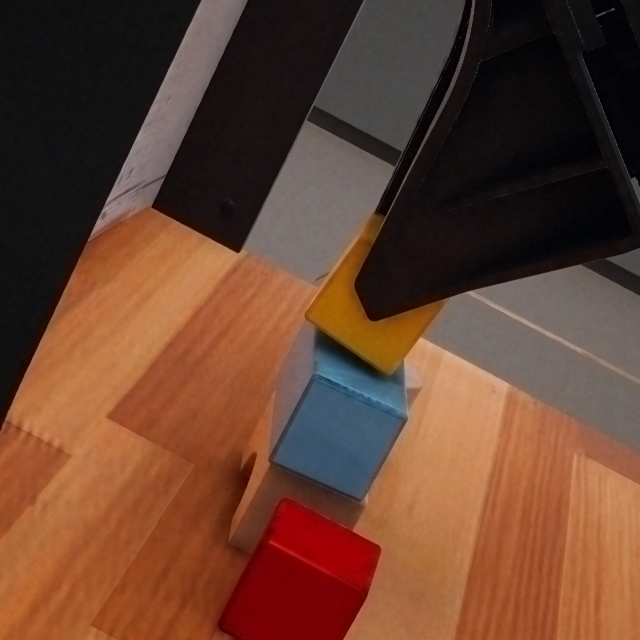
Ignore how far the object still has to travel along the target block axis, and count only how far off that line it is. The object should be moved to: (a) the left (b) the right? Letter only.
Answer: b
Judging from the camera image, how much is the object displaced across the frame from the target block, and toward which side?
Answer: 5 mm toward the left
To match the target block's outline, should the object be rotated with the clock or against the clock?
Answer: against
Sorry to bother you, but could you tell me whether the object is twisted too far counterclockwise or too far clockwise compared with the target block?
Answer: Clockwise
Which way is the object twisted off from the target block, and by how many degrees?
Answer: Clockwise, 9°
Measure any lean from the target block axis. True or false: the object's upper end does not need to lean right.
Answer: true
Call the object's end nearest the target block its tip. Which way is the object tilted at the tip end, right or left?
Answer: Left
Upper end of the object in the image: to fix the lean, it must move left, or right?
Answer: left
